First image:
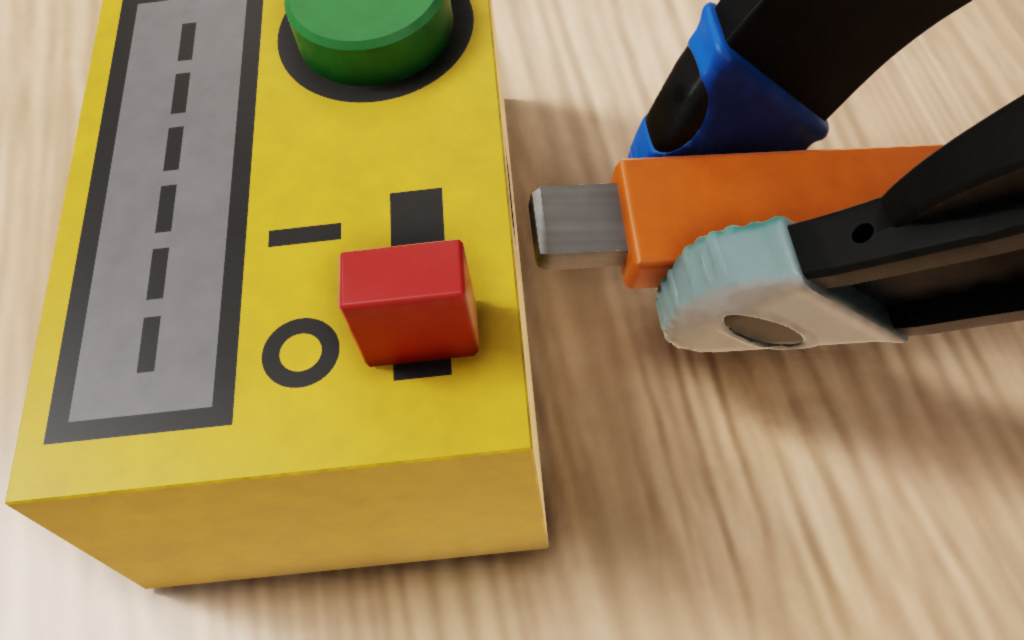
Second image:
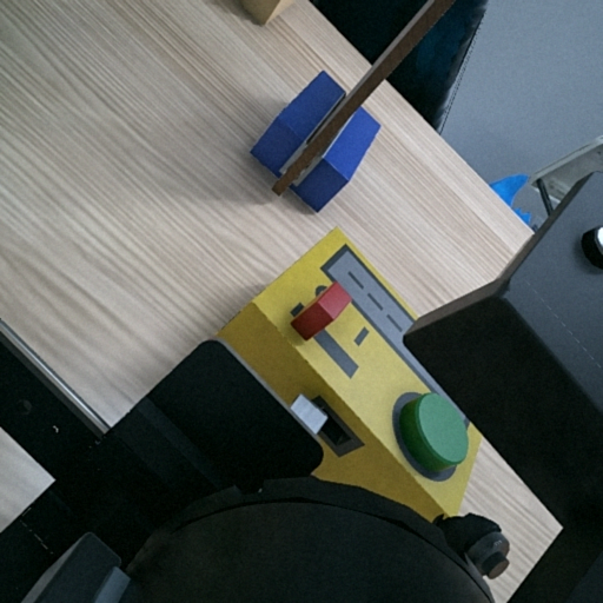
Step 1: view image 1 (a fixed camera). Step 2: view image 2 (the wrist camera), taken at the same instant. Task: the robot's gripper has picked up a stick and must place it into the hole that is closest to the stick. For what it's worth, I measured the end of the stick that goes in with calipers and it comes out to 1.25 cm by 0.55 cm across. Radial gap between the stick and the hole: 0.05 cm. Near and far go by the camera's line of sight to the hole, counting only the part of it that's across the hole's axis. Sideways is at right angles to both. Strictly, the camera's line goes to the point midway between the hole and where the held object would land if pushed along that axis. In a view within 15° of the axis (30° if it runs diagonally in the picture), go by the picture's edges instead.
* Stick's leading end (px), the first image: x=533, y=228
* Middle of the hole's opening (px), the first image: x=510, y=194
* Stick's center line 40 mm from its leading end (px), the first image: x=773, y=215
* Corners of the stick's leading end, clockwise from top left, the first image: x=530, y=186, x=539, y=256, x=535, y=271, x=527, y=202
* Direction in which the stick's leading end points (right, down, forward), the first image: [-0.99, 0.07, -0.12]
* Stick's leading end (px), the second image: x=312, y=405
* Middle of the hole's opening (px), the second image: x=329, y=427
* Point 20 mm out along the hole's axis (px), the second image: x=303, y=466
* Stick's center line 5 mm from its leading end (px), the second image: x=305, y=415
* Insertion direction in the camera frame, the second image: [0.46, -0.47, 0.76]
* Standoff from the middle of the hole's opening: 3.2 mm
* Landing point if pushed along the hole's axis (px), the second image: x=316, y=400
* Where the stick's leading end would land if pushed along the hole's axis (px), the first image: x=513, y=231
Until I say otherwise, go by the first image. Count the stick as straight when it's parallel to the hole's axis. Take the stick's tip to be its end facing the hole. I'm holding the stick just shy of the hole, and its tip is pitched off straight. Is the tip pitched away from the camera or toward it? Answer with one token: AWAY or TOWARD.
TOWARD
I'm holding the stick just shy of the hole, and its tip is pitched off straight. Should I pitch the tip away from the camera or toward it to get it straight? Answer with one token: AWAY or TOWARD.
AWAY
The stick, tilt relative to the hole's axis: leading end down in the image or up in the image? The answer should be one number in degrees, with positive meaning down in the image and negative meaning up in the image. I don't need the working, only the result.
-3
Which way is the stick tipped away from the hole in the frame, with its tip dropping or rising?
rising
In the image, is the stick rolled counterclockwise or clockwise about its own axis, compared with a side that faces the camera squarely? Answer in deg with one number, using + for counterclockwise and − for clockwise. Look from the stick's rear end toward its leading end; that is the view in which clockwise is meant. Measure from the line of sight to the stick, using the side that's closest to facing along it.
-27
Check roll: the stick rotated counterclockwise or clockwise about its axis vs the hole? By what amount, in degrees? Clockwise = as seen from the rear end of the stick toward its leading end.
Counterclockwise, 8°
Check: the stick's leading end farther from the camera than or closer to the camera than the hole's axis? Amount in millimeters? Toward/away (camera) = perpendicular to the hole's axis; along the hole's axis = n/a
Closer, 10.1 mm
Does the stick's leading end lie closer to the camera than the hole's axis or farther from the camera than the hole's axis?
Closer
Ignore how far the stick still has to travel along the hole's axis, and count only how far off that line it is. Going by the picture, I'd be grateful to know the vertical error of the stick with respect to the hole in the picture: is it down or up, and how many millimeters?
Down, 6.1 mm
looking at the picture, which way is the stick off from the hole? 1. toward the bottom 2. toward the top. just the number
1
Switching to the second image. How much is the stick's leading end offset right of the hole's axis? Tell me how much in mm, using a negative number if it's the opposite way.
-9.0
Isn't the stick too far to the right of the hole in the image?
No
